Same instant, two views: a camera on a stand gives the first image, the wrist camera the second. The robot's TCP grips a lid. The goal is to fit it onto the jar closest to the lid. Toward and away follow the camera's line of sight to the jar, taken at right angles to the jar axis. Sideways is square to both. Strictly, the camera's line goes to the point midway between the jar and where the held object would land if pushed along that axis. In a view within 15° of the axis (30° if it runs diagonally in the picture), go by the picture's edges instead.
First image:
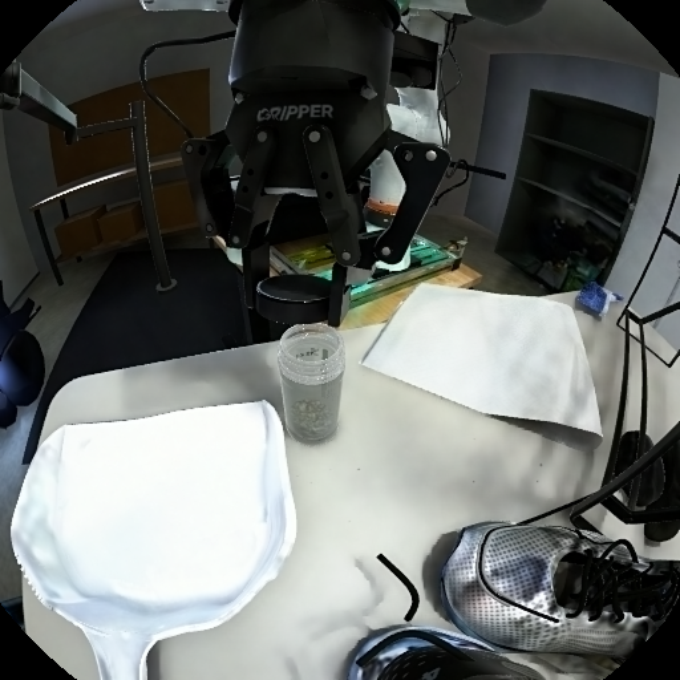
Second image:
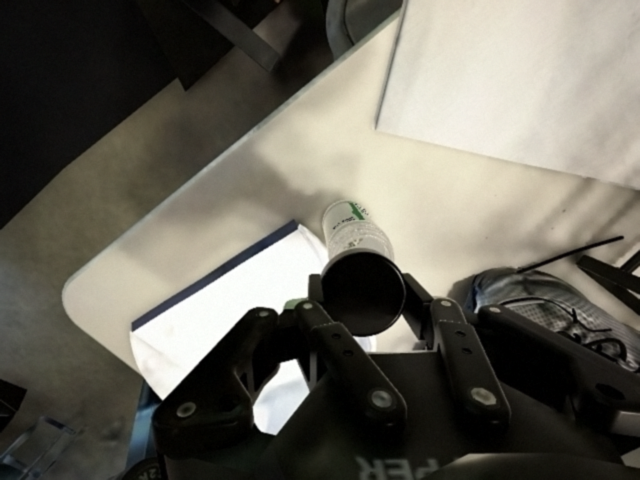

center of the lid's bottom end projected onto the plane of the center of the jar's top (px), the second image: (352, 267)
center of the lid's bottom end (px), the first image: (297, 306)
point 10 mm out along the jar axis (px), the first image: (311, 329)
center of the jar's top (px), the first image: (311, 341)
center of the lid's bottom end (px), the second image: (359, 288)
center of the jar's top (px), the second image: (364, 263)
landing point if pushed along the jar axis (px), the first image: (298, 341)
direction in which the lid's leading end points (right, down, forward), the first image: [-0.09, 0.87, 0.49]
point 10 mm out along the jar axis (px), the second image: (367, 269)
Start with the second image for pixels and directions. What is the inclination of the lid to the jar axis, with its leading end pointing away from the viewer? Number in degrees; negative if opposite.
+11
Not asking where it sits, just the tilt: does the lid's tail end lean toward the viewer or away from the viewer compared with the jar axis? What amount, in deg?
toward, 11 degrees
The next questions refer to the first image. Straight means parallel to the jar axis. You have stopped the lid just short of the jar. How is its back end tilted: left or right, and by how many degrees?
Right, 3°
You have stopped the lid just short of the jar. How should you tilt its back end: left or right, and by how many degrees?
Left, 3°
